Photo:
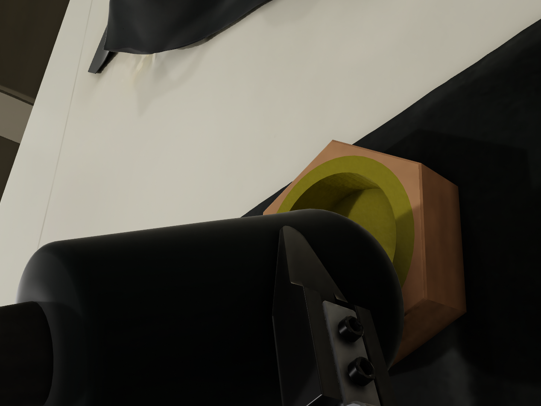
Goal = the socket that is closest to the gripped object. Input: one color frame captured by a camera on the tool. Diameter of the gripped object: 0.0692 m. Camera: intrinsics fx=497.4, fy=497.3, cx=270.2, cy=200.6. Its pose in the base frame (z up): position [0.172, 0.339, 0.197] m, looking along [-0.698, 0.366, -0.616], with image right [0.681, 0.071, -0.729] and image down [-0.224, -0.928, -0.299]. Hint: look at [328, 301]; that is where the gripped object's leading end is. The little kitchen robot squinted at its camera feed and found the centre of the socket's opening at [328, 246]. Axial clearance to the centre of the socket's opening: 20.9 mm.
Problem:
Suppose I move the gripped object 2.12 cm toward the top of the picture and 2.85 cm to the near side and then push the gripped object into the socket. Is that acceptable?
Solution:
Not yet. That move goes the wrong way. Tilt the gripped object's tail end 15° toward the top of the picture and 6° to the far side, pivoting on its leading end. Move the gripped object 2.12 cm toward the top of the picture and 2.85 cm to the far side. Then guide it straight in.
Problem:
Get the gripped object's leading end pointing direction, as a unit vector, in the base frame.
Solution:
[-0.01, 0.28, -0.96]
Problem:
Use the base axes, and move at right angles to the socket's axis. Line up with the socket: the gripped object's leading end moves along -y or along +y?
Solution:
+y
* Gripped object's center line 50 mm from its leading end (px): [224, 320]
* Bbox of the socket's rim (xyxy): [274, 172, 396, 327]
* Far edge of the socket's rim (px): [279, 233]
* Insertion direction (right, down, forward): [0.73, 0.30, 0.62]
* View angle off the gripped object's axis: 40°
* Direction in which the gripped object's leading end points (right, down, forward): [0.72, 0.03, 0.70]
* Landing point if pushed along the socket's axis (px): [363, 311]
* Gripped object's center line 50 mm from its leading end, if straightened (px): [223, 274]
